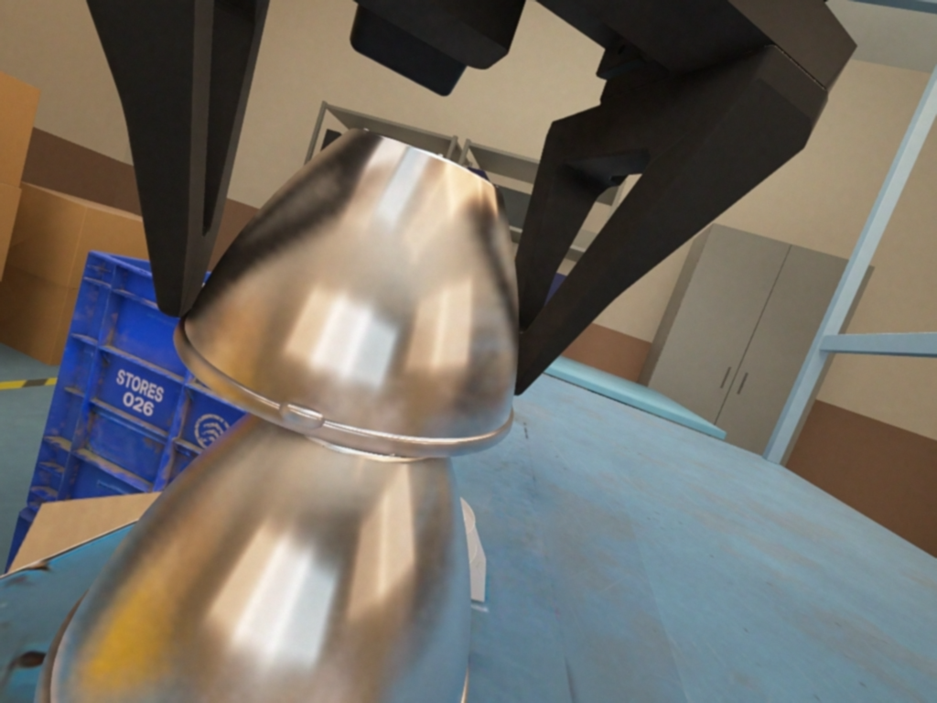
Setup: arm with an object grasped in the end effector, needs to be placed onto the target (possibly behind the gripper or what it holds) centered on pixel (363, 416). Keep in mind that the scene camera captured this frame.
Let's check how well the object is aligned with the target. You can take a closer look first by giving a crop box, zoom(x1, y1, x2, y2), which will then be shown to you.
zoom(110, 70, 630, 590)
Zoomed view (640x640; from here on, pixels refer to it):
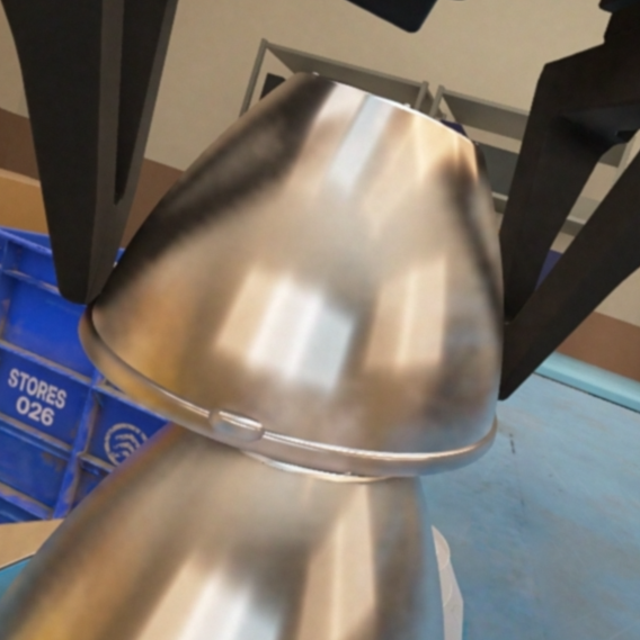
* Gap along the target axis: 4.6 mm
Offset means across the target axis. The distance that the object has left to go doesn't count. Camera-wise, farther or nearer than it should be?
Farther
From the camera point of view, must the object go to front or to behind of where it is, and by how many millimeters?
To front, 19.9 mm
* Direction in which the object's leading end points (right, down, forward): [-0.35, 0.91, 0.23]
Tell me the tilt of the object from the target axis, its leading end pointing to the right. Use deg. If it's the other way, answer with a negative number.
0
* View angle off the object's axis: 70°
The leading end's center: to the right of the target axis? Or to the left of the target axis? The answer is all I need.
Left
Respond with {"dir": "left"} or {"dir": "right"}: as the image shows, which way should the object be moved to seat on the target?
{"dir": "right"}
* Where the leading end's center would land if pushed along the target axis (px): (304, 387)
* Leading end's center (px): (312, 364)
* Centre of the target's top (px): (312, 426)
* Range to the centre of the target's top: 8.1 cm
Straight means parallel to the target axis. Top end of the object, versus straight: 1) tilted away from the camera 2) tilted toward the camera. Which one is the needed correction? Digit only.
1
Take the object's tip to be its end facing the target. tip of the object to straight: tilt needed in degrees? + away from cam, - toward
-7°
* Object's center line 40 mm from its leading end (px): (382, 146)
